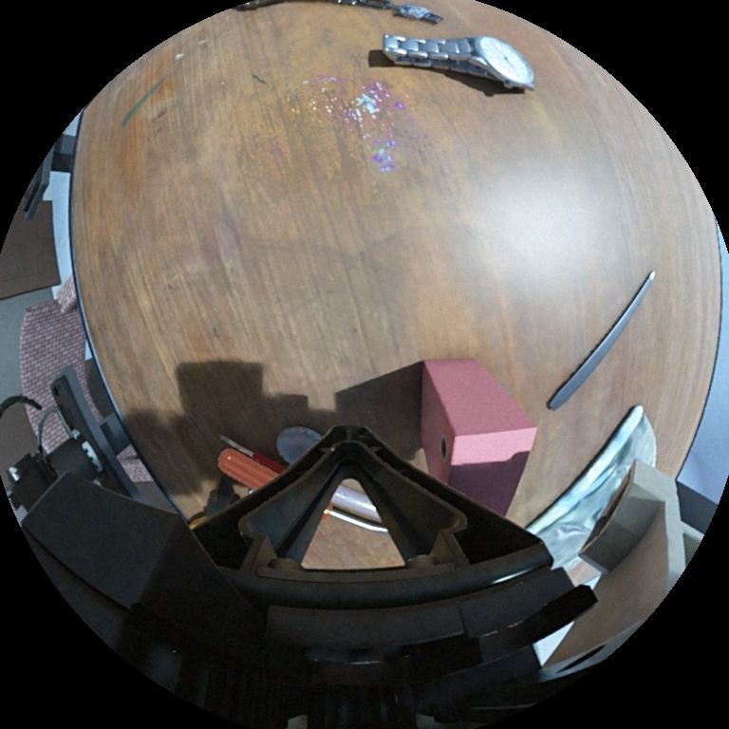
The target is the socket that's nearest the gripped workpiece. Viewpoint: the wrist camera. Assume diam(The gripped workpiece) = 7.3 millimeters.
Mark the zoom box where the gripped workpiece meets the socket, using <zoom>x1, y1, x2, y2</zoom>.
<zoom>330, 340, 550, 560</zoom>
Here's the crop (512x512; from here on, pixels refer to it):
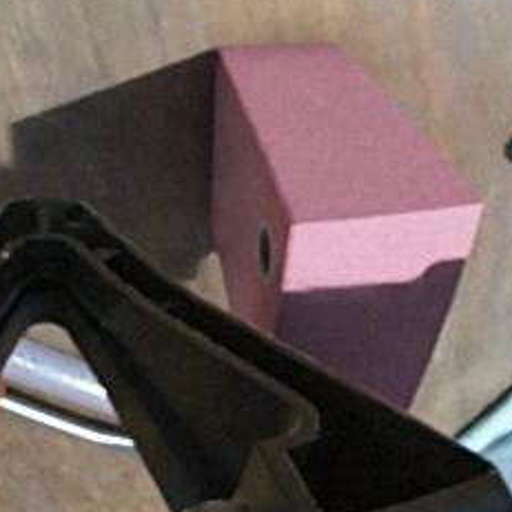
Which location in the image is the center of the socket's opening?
(264, 252)
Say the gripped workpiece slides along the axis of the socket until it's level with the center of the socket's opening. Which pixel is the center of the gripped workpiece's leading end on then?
(263, 235)
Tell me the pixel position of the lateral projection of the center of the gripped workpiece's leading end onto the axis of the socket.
(88, 260)
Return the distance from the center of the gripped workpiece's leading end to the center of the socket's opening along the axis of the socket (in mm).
28.2 mm
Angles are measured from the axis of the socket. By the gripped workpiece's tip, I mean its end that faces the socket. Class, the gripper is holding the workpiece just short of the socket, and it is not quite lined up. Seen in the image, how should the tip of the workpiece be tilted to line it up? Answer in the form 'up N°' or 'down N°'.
up 5°
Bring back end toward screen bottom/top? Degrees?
Toward screen bottom, 5°
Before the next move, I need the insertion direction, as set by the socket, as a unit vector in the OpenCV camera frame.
[1.00, -0.04, -0.08]
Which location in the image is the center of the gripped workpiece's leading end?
(88, 243)
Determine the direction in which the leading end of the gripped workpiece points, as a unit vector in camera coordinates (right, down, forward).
[0.99, 0.05, -0.10]
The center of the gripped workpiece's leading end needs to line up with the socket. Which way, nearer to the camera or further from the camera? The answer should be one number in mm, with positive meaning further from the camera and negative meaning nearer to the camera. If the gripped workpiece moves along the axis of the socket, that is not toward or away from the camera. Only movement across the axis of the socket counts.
-0.6
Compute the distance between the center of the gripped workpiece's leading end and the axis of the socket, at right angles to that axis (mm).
2.9 mm
